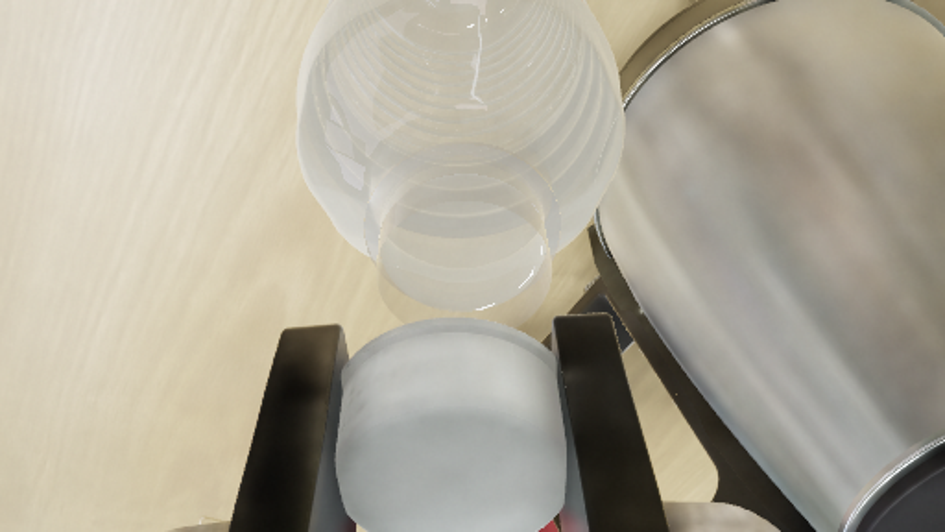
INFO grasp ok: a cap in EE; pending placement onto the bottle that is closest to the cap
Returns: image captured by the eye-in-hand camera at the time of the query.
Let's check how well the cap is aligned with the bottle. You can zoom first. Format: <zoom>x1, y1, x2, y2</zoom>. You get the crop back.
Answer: <zoom>130, 50, 610, 530</zoom>
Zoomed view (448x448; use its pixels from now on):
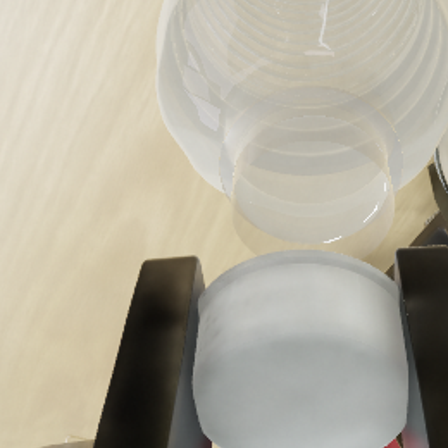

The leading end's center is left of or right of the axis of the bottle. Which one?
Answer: Left

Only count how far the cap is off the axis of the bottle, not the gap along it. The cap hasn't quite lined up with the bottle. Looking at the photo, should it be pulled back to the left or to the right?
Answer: It should be pulled back to the right.

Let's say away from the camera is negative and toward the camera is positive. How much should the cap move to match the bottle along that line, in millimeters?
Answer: +4.3 mm

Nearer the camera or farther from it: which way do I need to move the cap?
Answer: Nearer the camera.

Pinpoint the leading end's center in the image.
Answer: (302, 332)

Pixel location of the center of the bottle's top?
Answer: (311, 183)

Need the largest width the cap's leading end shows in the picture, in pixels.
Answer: 222 px

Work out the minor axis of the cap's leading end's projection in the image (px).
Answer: 153 px

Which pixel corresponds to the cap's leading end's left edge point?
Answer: (191, 334)

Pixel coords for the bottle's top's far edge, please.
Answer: (312, 244)

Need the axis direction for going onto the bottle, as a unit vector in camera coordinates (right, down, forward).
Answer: [-0.03, -0.59, 0.81]

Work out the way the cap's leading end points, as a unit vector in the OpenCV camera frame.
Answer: [-0.03, -0.60, 0.80]

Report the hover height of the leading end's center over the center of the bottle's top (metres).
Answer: 0.0282 m

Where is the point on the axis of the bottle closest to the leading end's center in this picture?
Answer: (314, 308)

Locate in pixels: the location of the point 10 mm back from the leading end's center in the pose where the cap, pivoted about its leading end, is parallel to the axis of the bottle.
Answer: (303, 393)
